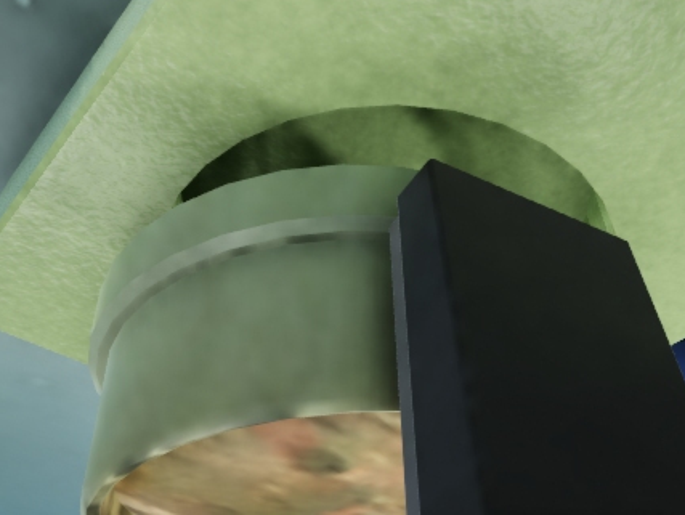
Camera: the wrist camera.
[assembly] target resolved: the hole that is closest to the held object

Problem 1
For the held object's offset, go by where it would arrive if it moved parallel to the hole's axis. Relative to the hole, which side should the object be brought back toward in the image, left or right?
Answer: Right
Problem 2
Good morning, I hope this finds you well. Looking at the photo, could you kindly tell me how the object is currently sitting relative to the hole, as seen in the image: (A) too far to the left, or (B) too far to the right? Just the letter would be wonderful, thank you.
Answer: A
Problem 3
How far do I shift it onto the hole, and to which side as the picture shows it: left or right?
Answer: 6.9 mm to the right
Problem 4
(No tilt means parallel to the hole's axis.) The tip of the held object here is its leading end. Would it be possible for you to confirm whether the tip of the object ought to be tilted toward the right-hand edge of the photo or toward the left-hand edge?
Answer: It ought to be tilted toward the right-hand edge.
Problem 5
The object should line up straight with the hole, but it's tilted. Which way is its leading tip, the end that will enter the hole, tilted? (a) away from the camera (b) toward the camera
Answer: b
